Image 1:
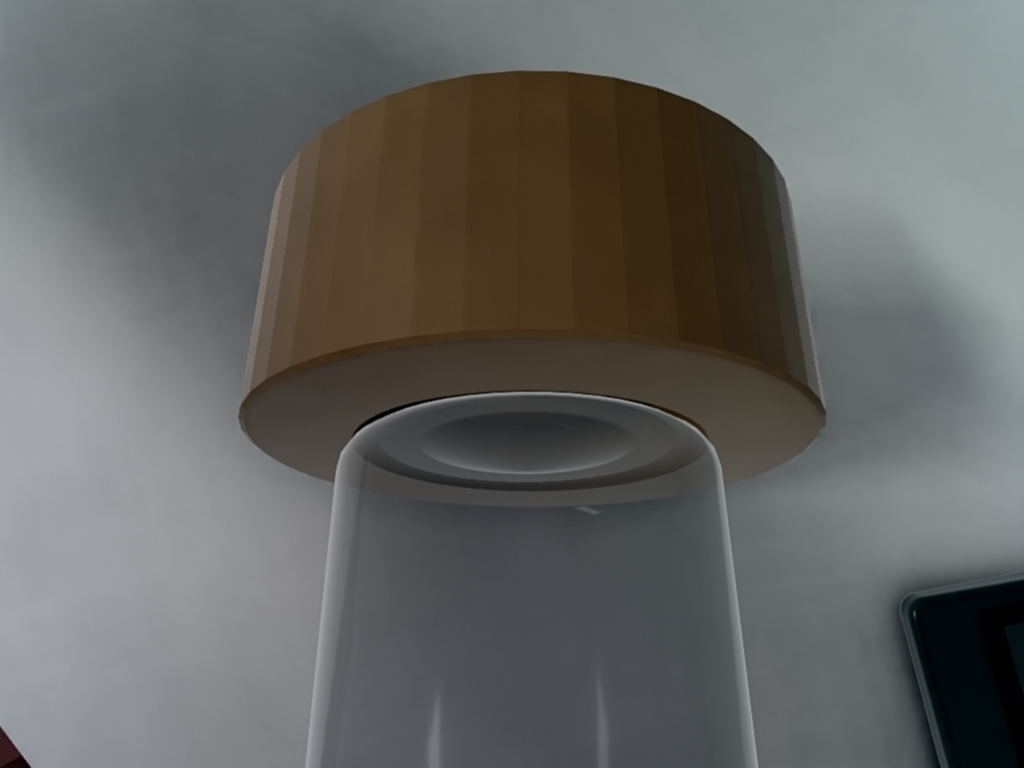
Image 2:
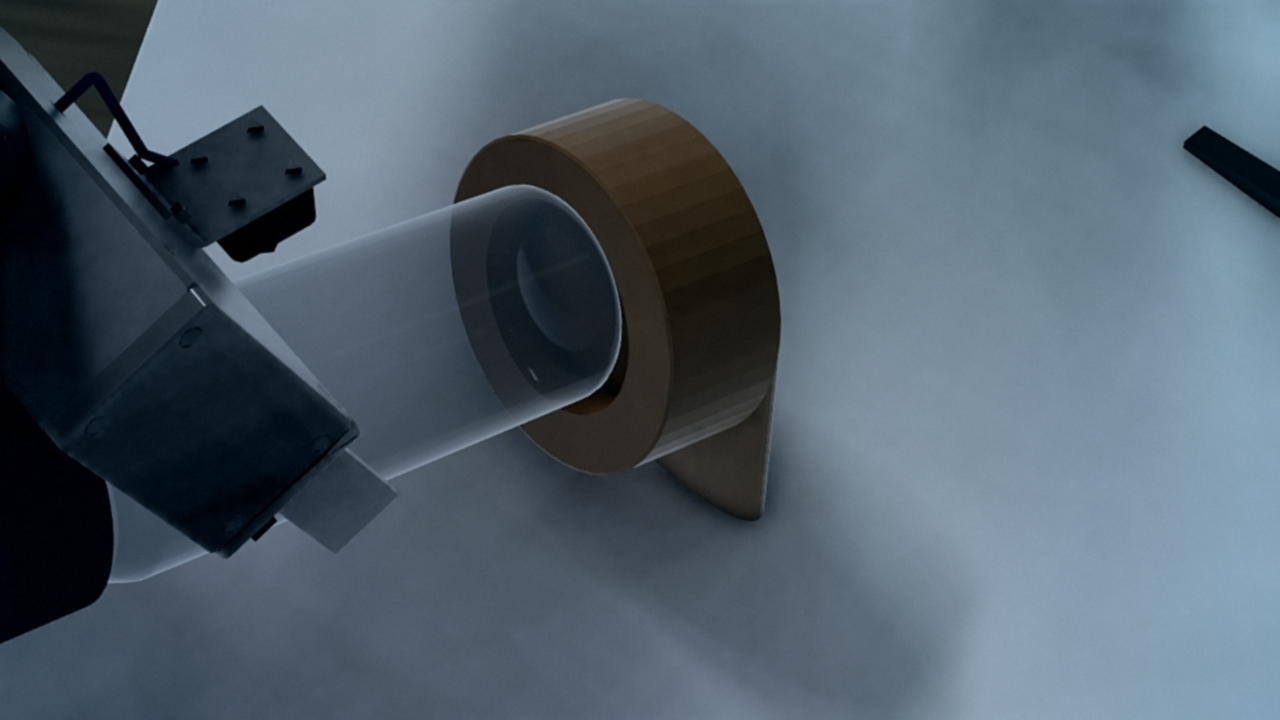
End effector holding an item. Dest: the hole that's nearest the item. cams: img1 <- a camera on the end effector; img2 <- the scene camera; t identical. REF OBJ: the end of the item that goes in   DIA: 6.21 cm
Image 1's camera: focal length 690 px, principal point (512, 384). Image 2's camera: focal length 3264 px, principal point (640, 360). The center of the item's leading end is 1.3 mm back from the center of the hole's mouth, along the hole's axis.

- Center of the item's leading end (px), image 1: (527, 447)
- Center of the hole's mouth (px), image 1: (529, 452)
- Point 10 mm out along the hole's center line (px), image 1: (529, 507)
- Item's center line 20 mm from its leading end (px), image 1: (528, 568)
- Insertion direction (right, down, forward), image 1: [0.01, -0.93, 0.37]
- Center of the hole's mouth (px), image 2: (555, 307)
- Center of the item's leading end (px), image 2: (557, 287)
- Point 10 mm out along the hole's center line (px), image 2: (527, 318)
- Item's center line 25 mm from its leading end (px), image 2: (486, 314)
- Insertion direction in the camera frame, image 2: [0.76, -0.30, 0.57]
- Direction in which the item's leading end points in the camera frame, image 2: [0.76, -0.31, 0.58]
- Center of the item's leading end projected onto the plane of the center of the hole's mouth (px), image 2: (561, 286)
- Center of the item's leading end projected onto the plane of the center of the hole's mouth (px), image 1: (527, 439)
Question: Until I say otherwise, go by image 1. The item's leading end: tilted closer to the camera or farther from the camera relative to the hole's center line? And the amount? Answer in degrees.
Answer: 0°
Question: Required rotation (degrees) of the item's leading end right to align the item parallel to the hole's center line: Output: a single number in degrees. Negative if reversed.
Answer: 1
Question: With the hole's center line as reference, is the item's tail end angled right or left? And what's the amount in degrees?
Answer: 1° right
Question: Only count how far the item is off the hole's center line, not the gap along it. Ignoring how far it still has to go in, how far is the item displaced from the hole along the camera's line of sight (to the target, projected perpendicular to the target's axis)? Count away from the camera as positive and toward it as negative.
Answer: -8.0 mm
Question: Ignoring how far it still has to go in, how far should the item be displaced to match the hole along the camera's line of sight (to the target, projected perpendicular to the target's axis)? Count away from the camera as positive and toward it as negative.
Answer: +8.0 mm
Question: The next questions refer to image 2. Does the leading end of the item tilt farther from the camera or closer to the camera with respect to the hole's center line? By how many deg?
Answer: 0°
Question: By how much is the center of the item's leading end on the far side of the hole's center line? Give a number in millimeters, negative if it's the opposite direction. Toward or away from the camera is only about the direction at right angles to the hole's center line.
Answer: -6.3
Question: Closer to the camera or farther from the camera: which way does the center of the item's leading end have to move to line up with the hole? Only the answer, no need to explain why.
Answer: Farther
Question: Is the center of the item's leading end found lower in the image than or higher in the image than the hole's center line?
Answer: Higher
